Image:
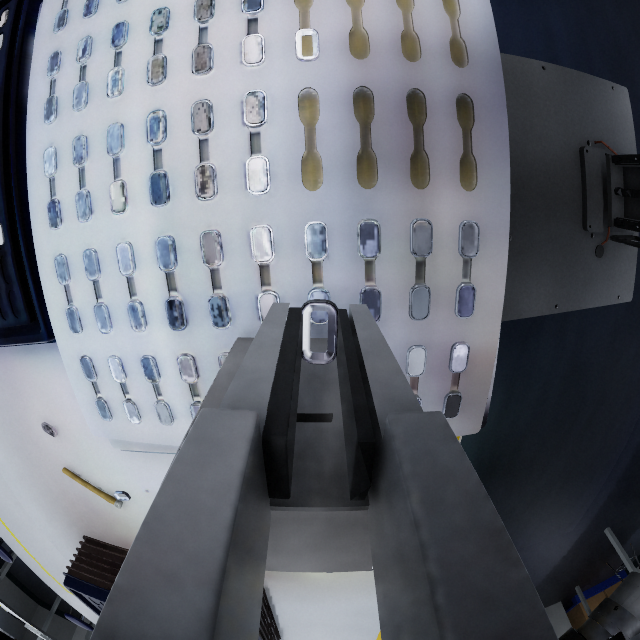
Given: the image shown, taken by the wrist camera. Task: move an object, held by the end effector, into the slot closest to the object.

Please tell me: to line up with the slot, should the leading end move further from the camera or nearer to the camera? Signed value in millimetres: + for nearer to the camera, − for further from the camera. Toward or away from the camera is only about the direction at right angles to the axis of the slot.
-0.1
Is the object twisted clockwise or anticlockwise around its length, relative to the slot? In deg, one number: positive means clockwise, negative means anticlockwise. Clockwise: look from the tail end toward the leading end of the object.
1
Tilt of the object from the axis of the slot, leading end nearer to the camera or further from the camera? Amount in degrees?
Nearer, 9°
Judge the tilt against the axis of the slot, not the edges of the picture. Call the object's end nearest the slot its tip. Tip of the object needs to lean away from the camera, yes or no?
Yes
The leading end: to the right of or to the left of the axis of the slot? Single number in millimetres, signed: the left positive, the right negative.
-1.6
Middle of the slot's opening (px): x=312, y=417
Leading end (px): x=318, y=364
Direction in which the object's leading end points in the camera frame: [-0.02, 0.98, 0.19]
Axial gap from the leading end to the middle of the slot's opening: 16.4 mm
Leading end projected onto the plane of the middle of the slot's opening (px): x=318, y=417
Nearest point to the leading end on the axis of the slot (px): x=311, y=364
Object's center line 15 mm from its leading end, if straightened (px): x=318, y=305
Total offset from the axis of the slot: 1.6 mm
